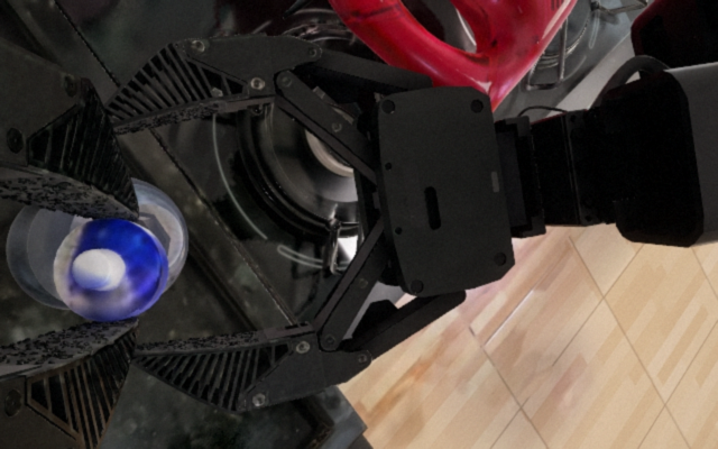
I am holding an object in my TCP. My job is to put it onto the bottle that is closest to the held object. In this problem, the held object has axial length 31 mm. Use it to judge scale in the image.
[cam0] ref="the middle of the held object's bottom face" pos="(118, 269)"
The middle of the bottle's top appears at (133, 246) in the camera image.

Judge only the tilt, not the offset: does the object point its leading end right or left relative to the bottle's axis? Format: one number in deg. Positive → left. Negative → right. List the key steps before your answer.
Leading end at (118, 269)
30 mm back along its center line: (92, 269)
If it were straight, that would be at (143, 270)
The difference has a component of 49.1 px left
At about 3.93 px/mm, that's 49.1 / 3.93 = 12.5 mm
Its tail end leans asin(12.5 / 30) = 25° that way, so its leading end points right
Answer: -25
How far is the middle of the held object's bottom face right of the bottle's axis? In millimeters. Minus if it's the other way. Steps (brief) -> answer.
Leading end at (118, 269), bottle at (133, 246)
Gap along the axis ≈ 7.9 mm
Pushed straight on, it lands at (113, 269)
Its miss has a component of 19.3 px left
Scale that way ≈ 3.25 px/mm
Offset = 19.3 / 3.25 = 5.9 mm
Answer: -5.9
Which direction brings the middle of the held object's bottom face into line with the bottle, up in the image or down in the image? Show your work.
Leading end at (118, 269), bottle at (133, 246)
Gap along the axis ≈ 7.9 mm
Pushed straight on, it lands at (113, 269)
Its miss has a component of 23.1 px down in the image
Scale that way ≈ 3.14 px/mm
Offset = 23.1 / 3.14 = 7.4 mm
Answer: up
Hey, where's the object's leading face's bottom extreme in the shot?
(117, 319)
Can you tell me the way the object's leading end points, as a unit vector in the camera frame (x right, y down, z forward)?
[-0.12, 0.07, 0.99]
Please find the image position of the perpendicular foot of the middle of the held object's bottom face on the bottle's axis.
(139, 245)
